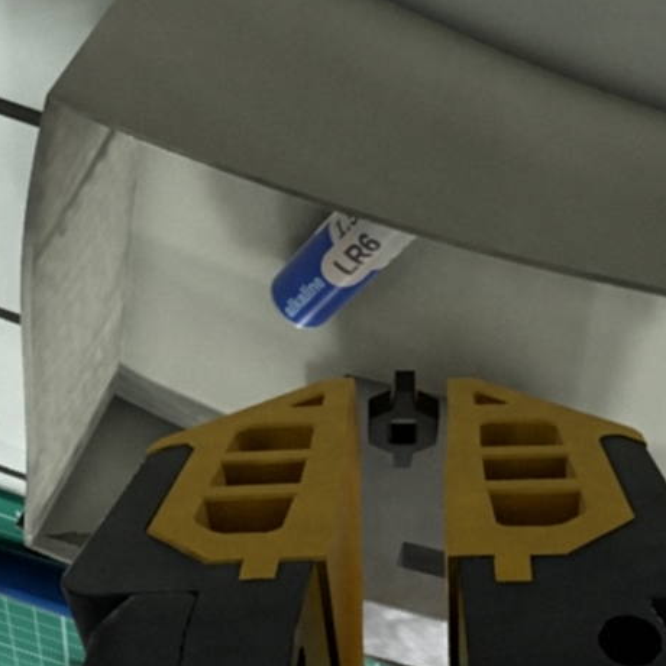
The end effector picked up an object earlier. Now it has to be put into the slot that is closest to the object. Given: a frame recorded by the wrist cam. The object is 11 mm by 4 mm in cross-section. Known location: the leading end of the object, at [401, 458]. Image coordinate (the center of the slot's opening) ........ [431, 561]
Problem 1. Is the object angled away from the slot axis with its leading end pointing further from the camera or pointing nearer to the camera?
further
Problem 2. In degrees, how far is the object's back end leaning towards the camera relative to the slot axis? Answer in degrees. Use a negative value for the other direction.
4.8
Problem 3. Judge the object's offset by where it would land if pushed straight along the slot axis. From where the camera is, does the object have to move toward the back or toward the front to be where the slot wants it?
front
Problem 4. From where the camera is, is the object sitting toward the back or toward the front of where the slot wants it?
back
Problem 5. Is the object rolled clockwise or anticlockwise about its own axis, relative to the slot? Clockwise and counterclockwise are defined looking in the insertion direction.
anticlockwise
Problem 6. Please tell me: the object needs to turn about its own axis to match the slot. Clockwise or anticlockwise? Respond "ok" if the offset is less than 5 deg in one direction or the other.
clockwise
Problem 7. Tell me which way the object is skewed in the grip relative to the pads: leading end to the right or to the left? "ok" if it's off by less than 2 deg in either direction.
left
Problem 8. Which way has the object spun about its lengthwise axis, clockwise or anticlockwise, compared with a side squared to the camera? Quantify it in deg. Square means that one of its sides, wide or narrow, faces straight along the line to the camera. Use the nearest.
anticlockwise, 2.6 deg
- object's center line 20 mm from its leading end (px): [404, 394]
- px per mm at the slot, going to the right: 5.4
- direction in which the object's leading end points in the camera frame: [-0.04, 0.59, 0.81]
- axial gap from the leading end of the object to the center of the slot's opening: 29.5 mm
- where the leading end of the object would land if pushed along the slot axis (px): [396, 548]
